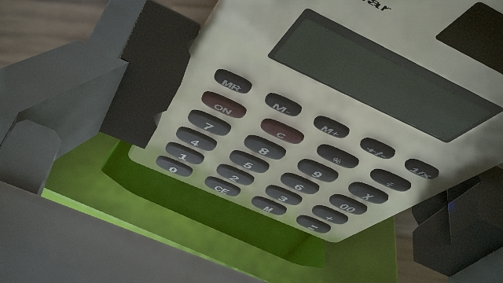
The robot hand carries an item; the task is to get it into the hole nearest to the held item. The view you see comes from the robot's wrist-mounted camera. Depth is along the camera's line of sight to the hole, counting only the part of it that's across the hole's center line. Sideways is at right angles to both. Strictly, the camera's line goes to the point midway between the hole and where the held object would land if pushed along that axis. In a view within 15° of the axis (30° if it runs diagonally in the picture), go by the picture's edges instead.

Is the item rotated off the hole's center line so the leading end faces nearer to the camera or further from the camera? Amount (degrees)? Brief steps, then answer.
If it were straight, the item would be seen about 44° from end-on
It's seen about 30° from end-on
Its tail end leans 44 - 30 = 14° nearer to the camera, so its leading end points further from the camera
=> further, 14°
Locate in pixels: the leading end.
[235, 192]
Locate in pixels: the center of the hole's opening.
[222, 206]
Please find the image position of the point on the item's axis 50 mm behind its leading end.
[351, 100]
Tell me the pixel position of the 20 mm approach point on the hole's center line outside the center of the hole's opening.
[264, 163]
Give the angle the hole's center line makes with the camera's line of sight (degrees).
42°
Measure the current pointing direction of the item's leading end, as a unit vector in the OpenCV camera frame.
[-0.41, 0.38, 0.83]
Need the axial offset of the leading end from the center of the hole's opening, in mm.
6.6 mm
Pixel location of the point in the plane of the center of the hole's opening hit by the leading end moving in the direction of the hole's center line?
[222, 206]
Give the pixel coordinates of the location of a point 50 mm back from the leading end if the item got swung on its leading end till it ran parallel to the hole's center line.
[367, 55]
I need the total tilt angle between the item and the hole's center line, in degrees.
15°
